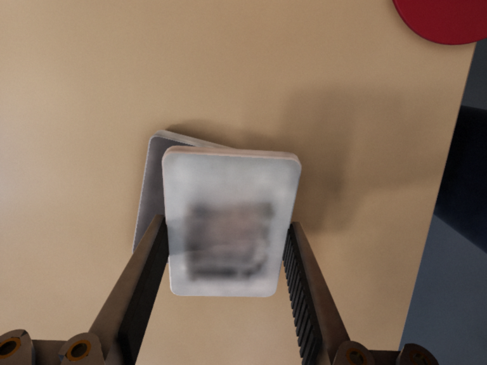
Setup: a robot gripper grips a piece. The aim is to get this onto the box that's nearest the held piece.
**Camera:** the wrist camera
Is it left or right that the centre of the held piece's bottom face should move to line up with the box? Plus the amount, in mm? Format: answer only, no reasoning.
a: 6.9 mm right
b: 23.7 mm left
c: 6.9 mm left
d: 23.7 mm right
b
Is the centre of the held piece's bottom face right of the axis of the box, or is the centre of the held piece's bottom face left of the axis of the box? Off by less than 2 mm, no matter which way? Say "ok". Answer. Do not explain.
Right
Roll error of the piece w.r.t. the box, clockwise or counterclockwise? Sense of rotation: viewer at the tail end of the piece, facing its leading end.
Counterclockwise
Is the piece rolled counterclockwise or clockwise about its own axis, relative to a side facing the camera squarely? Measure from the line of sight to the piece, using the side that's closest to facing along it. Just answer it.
Clockwise
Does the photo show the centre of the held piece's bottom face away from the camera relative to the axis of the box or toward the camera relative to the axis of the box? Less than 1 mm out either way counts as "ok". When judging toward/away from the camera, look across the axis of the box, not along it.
Toward
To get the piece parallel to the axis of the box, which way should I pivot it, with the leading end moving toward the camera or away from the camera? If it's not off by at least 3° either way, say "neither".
Away
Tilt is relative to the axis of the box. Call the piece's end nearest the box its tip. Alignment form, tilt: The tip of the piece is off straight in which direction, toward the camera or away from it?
The tip is off straight by 6° toward the camera.
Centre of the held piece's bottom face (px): (228, 226)
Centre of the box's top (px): (188, 211)
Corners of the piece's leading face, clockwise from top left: (165, 143), (299, 151), (272, 285), (173, 283)
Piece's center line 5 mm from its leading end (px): (228, 232)
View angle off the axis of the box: 30°
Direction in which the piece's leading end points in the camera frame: [-0.05, -0.50, 0.87]
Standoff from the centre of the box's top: 24.3 mm
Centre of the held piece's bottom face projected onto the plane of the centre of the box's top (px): (228, 205)
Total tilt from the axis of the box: 7°
